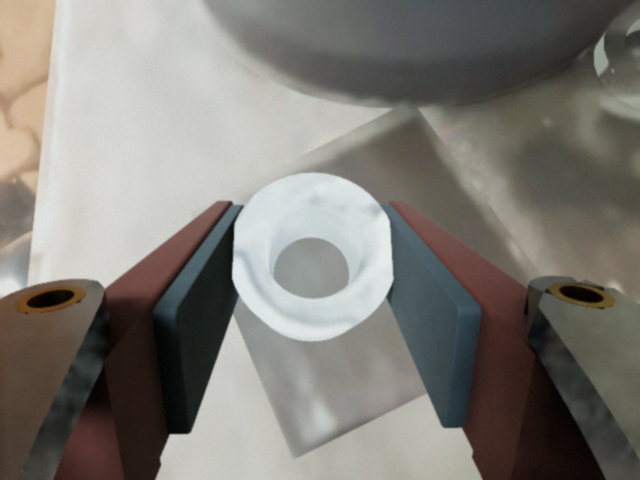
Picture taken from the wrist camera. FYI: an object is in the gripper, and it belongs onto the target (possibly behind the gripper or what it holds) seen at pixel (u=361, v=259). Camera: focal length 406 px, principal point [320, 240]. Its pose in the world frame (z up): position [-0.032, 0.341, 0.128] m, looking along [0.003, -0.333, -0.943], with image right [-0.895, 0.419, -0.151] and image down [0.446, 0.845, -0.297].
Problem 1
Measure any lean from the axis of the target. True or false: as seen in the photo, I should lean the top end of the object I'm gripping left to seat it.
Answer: True
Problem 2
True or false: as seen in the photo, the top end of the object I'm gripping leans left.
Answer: False
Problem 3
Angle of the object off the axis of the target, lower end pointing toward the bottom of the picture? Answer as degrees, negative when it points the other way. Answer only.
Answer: -1
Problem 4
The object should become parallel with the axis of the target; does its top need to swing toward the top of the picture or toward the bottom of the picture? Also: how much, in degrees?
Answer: Up, 1°
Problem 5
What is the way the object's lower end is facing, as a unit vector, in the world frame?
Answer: [0.16, -0.10, -0.98]
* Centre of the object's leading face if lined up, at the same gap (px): [359, 254]
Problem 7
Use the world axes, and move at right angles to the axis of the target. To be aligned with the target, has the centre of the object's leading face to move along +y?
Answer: Yes
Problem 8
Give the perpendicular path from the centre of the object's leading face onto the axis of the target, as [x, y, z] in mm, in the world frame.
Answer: [-15.0, 1.2, 0.0]
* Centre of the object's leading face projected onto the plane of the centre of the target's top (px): [315, 278]
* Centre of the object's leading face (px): [311, 273]
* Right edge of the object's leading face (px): [376, 273]
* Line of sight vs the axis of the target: 15°
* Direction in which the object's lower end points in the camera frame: [-0.04, 0.28, 0.96]
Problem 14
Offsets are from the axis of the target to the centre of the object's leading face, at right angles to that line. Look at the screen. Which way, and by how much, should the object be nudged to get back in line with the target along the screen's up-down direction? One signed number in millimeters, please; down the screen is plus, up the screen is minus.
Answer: -5 mm
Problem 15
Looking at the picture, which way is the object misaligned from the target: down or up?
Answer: Down
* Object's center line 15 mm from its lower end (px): [312, 262]
